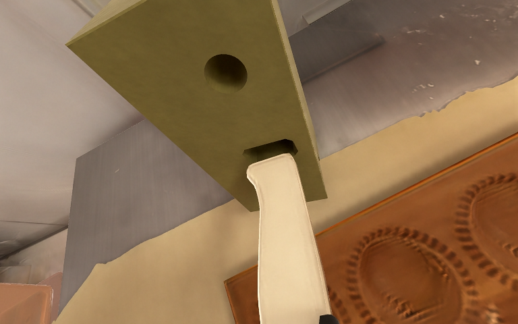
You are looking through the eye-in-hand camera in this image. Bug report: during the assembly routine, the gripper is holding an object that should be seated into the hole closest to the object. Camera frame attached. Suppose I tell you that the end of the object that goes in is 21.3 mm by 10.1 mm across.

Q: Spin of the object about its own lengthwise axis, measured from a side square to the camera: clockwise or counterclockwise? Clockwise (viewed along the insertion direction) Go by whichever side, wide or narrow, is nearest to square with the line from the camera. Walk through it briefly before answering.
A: Across its leading end, its midline runs from [250, 168] to [292, 155]
Square to the camera, that would run from [249, 165] to [293, 159]
So it's rolled about 15° counterclockwise
Answer: counterclockwise
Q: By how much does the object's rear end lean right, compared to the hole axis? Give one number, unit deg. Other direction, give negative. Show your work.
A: Leading end at [271, 162]
50 mm back along its center line: [287, 294]
If it were straight, that would be at [280, 296]
The difference has a component of 7.1 px right
At about 3.43 px/mm, that's 7.1 / 3.43 = 2.1 mm
Its rear end leans asin(2.1 / 50) = 2° that way, so its leading end points left
Answer: 2
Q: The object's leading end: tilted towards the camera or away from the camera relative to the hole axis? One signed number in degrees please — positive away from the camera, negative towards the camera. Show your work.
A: If it were straight, the object would be seen about 55° from end-on
It's seen about 48° from end-on
Its rear end leans 55 - 48 = 7° towards the camera, so its leading end points away from the camera
Answer: 7
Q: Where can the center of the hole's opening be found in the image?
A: [270, 152]
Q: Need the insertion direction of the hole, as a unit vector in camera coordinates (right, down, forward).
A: [-0.02, -0.81, 0.58]
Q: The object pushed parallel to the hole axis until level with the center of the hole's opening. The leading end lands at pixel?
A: [270, 152]
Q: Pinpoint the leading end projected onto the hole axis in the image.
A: [270, 162]
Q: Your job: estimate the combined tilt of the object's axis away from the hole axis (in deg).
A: 7 degrees
